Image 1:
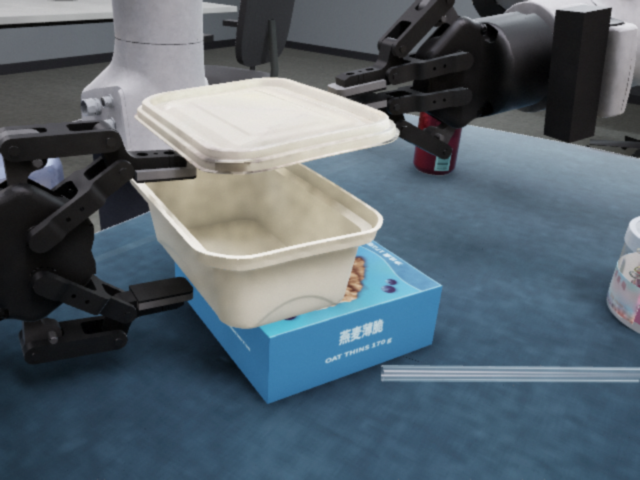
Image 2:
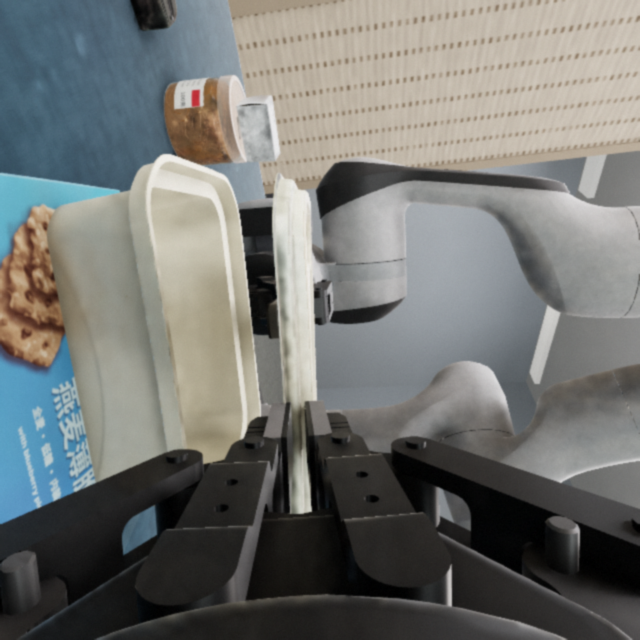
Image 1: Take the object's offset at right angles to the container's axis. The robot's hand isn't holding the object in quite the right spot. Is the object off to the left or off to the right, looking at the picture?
It's off to the right.

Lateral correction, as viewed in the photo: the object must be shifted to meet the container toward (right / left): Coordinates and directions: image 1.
Left

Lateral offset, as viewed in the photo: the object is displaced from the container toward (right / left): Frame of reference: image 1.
Right

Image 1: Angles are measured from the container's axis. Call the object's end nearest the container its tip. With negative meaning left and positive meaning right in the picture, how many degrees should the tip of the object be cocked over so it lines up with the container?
-6°

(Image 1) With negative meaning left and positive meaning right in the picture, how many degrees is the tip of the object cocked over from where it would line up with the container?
6°

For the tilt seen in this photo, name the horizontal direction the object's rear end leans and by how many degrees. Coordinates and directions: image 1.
Left, 6°

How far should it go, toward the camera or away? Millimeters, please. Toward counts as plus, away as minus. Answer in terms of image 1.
+23 mm

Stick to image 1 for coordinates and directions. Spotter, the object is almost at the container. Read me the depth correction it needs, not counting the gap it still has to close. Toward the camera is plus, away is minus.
+23 mm
